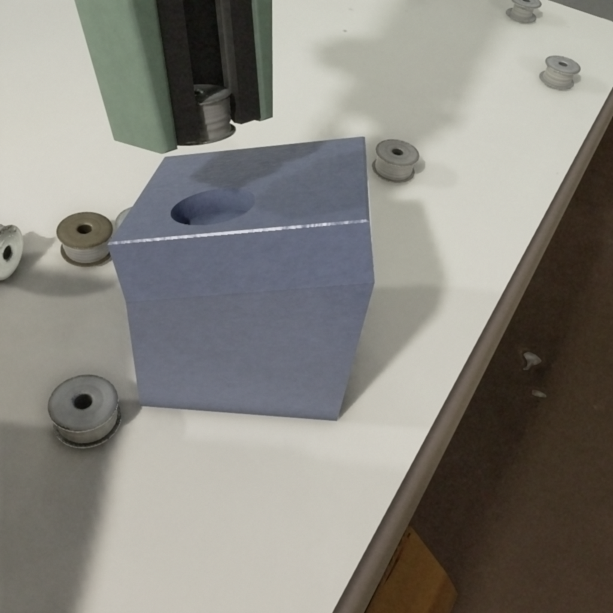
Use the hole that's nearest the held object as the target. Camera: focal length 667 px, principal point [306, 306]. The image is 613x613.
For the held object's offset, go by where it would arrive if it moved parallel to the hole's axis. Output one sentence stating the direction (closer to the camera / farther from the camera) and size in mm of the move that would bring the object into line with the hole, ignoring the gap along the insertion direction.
Move it 1.8 mm closer to the camera.
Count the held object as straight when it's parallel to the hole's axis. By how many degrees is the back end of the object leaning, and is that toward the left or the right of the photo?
4°, toward the right.
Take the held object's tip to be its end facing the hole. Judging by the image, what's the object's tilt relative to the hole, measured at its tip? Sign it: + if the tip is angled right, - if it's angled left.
-4°
